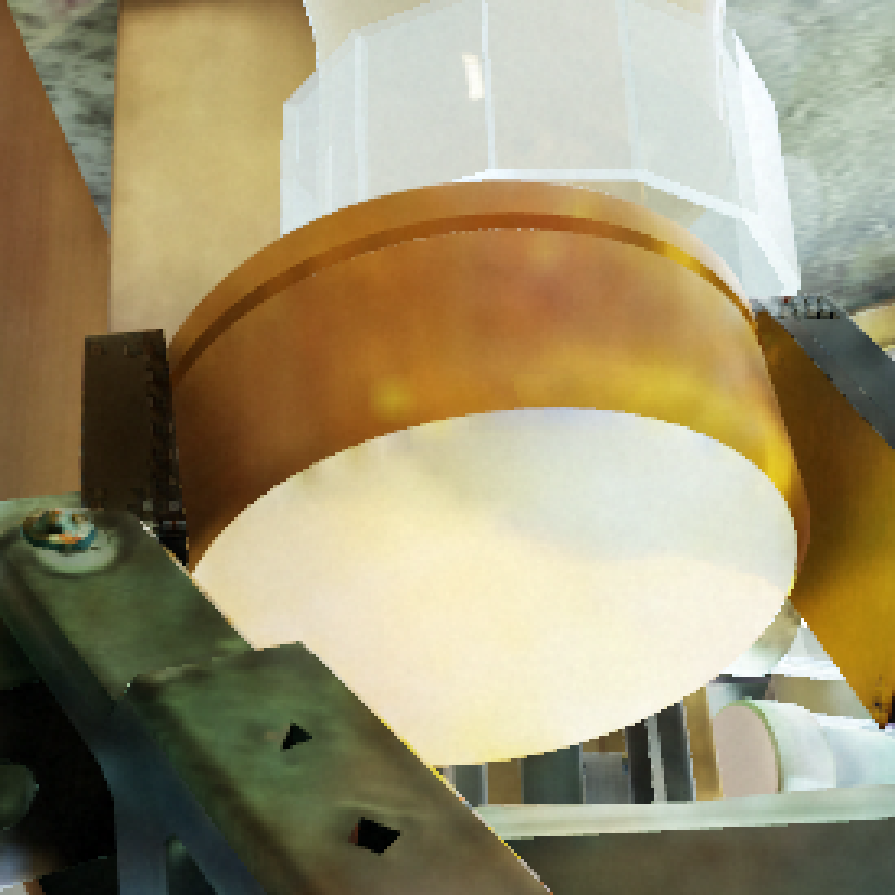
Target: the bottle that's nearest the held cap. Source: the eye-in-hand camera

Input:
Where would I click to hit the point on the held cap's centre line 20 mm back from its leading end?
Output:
(483, 571)
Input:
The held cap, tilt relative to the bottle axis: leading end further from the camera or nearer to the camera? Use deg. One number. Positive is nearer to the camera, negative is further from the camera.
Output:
-13
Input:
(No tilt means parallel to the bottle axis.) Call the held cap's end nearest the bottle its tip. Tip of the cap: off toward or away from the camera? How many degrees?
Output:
Away, 13°
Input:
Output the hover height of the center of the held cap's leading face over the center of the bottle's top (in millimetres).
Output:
10 mm
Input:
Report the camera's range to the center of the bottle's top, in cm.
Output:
17.7 cm
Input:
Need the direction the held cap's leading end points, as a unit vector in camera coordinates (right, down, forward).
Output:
[-0.04, -0.74, 0.67]
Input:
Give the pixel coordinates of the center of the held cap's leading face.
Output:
(447, 396)
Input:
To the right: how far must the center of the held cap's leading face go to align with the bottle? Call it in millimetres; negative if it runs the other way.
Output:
+8
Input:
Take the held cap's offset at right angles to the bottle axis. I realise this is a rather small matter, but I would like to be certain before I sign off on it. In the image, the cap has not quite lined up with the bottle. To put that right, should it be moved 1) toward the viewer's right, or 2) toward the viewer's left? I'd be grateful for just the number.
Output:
1
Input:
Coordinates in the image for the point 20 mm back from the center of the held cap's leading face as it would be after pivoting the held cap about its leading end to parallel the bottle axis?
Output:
(458, 600)
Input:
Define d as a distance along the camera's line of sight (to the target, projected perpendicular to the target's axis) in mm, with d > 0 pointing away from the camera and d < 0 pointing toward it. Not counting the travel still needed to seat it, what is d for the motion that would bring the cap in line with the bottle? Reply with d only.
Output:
4
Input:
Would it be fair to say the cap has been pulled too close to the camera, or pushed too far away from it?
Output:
pulled
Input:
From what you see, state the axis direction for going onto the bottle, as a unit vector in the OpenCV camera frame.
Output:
[0.03, -0.88, 0.47]
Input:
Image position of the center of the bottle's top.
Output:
(530, 320)
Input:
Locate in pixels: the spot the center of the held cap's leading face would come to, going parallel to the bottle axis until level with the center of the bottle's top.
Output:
(443, 305)
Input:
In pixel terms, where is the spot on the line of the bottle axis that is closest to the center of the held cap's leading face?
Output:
(536, 410)
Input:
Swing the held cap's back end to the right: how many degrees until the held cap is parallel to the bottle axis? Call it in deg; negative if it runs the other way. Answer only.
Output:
-7
